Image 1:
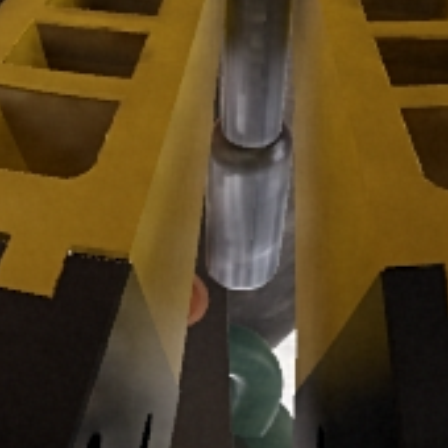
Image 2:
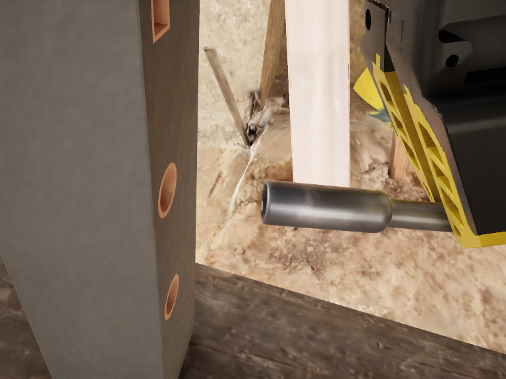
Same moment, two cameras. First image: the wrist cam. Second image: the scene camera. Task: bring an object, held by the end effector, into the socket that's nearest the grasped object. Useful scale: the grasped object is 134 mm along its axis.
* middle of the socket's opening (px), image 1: (166, 295)
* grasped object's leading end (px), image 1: (242, 264)
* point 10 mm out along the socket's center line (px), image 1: (173, 275)
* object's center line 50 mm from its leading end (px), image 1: (248, 80)
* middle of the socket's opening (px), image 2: (167, 190)
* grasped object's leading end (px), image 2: (263, 202)
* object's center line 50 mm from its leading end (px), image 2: (415, 213)
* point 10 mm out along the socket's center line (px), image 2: (196, 195)
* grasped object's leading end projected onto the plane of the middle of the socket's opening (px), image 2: (157, 183)
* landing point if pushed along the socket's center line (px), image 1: (205, 334)

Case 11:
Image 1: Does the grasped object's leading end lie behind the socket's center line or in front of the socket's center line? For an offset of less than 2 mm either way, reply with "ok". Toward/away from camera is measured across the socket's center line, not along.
in front

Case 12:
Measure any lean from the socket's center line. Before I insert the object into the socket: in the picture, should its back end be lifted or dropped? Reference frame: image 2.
Dropped
